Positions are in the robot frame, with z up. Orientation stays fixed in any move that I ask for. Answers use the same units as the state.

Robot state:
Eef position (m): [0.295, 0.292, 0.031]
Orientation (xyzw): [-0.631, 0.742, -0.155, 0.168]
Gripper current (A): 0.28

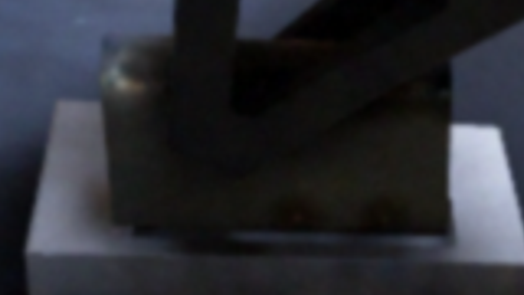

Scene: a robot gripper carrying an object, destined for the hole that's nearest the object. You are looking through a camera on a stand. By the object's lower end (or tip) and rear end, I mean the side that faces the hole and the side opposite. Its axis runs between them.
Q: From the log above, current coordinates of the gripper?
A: [0.295, 0.292, 0.031]

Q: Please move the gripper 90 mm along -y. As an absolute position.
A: [0.295, 0.202, 0.031]
